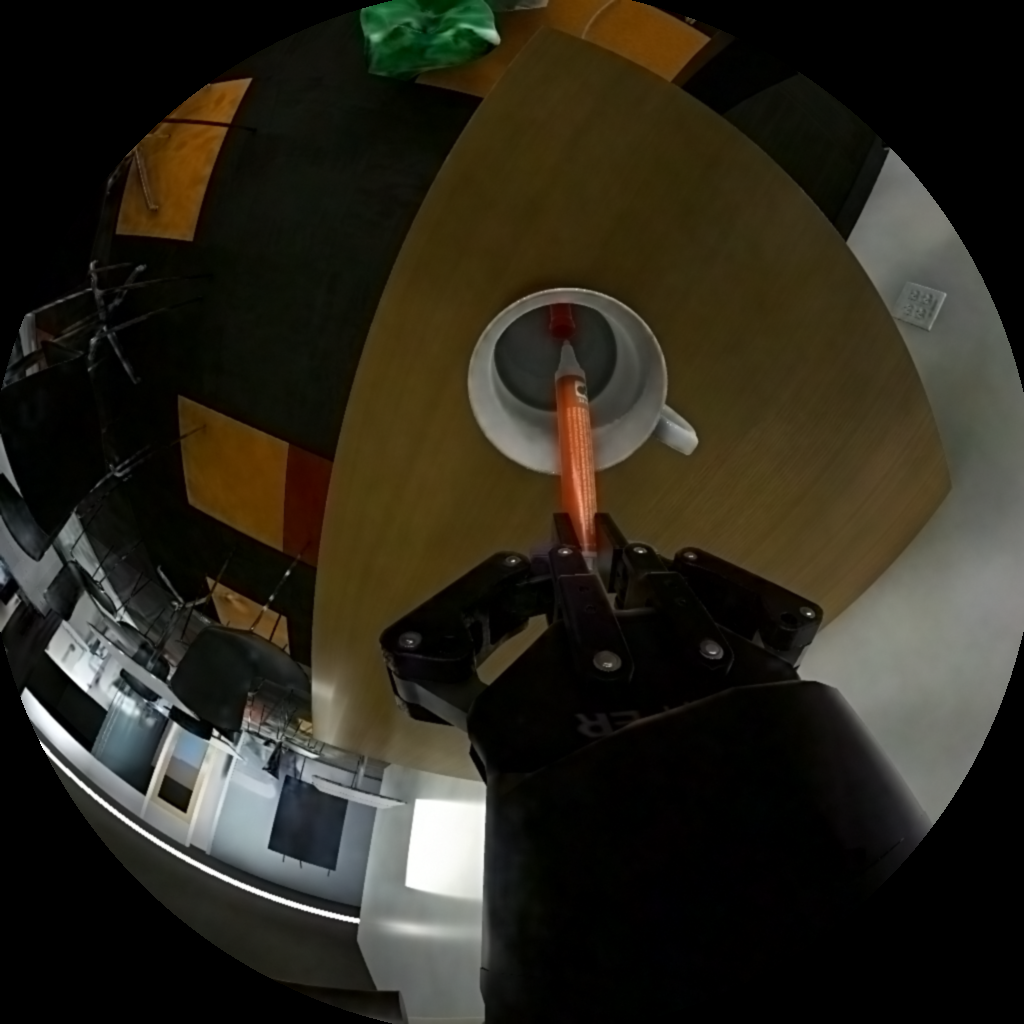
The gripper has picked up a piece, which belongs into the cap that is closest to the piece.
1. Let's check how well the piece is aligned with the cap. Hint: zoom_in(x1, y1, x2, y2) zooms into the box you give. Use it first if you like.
zoom_in(500, 290, 600, 390)
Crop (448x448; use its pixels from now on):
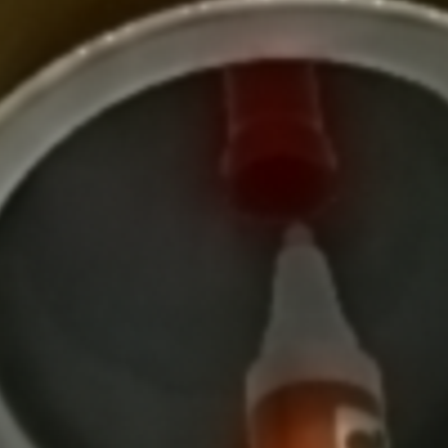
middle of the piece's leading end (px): (297, 230)
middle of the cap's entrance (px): (280, 186)
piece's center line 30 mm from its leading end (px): (316, 415)
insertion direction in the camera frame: [0.01, -0.97, 0.22]
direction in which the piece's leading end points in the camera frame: [0.00, -0.97, 0.24]
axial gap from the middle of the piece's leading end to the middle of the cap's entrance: 6.2 mm
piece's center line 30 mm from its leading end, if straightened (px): (313, 416)
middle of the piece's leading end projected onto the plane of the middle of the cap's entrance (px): (294, 195)
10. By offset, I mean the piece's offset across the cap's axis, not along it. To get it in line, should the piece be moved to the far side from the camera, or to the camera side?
To the camera side, 2.0 mm.
